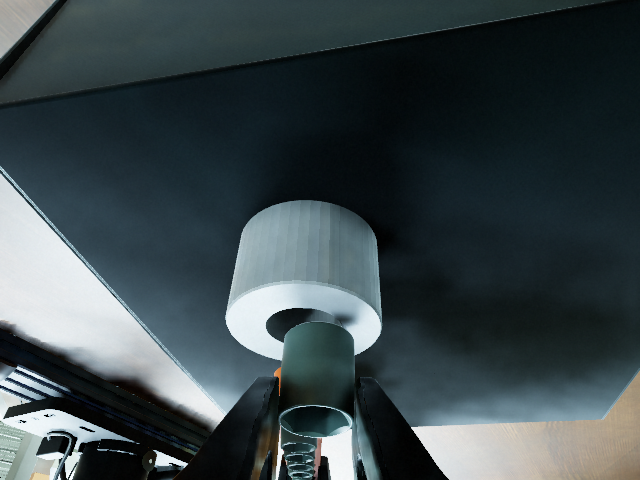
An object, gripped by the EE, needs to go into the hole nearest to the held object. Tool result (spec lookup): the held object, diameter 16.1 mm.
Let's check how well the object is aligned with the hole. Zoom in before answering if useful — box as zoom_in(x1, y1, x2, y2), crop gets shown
zoom_in(210, 260, 420, 470)
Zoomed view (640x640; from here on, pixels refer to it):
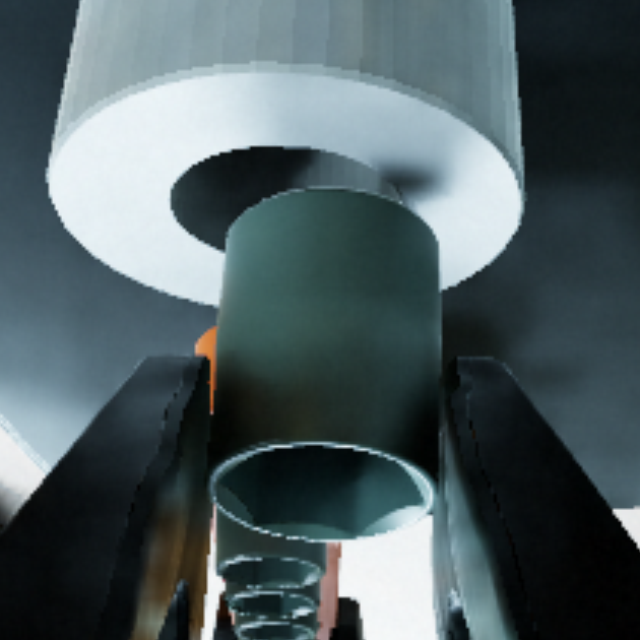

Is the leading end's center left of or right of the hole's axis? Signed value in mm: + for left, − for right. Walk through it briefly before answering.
Leading end at [332, 244], hole at [285, 208]
Gap along the axis ≈ 4.2 mm
Pushed straight in, it lands at [334, 195]
Its miss has a component of 48.4 px right
Scale that way ≈ 12.83 px/mm
Offset = 48.4 / 12.83 = 3.8 mm
Answer: -3.8

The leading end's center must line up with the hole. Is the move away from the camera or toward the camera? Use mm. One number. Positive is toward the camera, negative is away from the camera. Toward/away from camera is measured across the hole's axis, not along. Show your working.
Leading end at [332, 244], hole at [285, 208]
Gap along the axis ≈ 4.2 mm
Pushed straight in, it lands at [334, 195]
Its miss has a component of 15.5 px toward the camera
Scale that way ≈ 6.59 px/mm
Offset = 15.5 / 6.59 = 2.4 mm
Answer: -2.4

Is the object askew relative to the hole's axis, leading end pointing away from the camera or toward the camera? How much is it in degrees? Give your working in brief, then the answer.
If it were straight, the object would be seen about 61° from end-on
It's seen about 58° from end-on
Its rear end leans 61 - 58 = 3° toward the camera, so its leading end points away from the camera
Answer: away, 3 deg

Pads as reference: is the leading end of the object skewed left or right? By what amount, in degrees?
right, 2 deg

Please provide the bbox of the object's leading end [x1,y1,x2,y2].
[226, 182, 438, 299]

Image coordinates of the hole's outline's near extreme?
[287, 145]

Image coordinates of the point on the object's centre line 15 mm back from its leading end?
[324, 435]

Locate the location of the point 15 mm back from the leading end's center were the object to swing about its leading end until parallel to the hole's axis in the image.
[325, 441]
